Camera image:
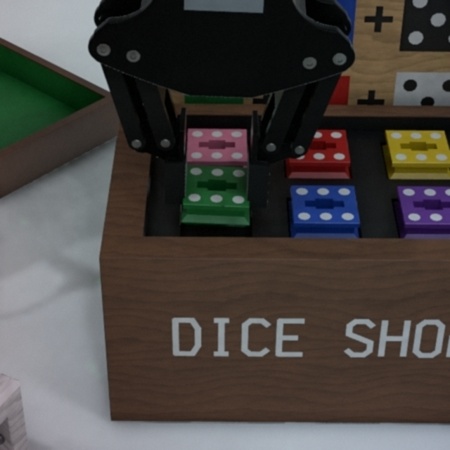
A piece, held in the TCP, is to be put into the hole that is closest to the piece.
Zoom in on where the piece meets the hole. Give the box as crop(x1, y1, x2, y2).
crop(150, 140, 280, 270)
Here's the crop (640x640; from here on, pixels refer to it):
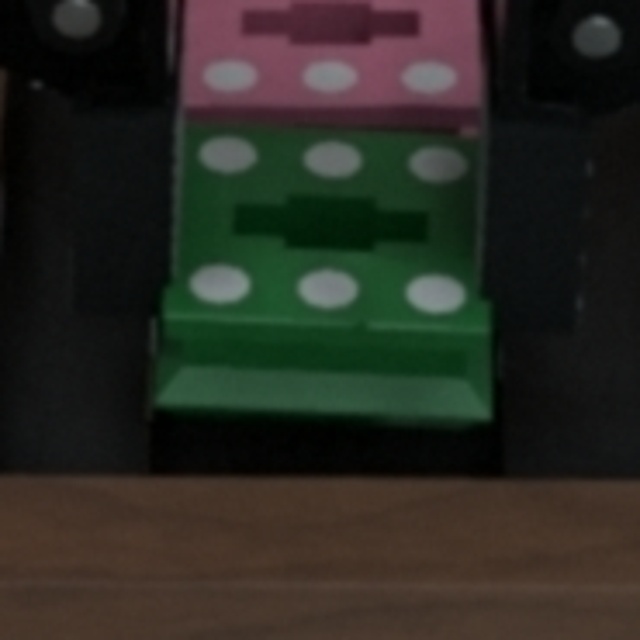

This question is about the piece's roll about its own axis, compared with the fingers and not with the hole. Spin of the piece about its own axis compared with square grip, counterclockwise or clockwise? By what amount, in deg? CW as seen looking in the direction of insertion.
0°

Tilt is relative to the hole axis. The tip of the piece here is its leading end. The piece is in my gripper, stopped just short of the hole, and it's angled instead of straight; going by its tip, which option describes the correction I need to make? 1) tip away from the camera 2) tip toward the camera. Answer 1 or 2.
2

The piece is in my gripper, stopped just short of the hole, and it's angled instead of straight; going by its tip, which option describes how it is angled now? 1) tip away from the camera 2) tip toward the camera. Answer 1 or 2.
1

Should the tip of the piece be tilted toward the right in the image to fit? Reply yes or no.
yes

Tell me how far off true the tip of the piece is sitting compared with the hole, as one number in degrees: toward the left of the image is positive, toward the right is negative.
2°

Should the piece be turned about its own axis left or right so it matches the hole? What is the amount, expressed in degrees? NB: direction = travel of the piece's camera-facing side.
right, 1°

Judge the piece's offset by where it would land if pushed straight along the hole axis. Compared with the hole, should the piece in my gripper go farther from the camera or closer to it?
It should go closer to the camera.

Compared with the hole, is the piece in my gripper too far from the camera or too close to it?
It's too far from the camera.

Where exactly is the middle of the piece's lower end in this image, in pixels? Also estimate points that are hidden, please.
(325, 333)

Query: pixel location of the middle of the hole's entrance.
(325, 382)

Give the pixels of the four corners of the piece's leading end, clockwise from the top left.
(177, 232), (480, 246), (479, 439), (163, 425)

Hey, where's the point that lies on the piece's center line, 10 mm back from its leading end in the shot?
(330, 233)

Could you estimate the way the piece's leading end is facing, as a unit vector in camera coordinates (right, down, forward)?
[-0.04, 0.77, 0.63]

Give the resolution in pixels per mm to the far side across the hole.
7.4

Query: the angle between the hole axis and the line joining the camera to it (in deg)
54°

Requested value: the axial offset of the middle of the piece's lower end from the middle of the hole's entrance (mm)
4.1 mm

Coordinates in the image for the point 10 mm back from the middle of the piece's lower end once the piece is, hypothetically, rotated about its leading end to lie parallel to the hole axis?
(325, 229)

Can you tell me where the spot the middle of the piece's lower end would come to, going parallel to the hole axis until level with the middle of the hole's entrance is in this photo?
(324, 375)

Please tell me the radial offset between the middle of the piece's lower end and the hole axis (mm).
0.9 mm
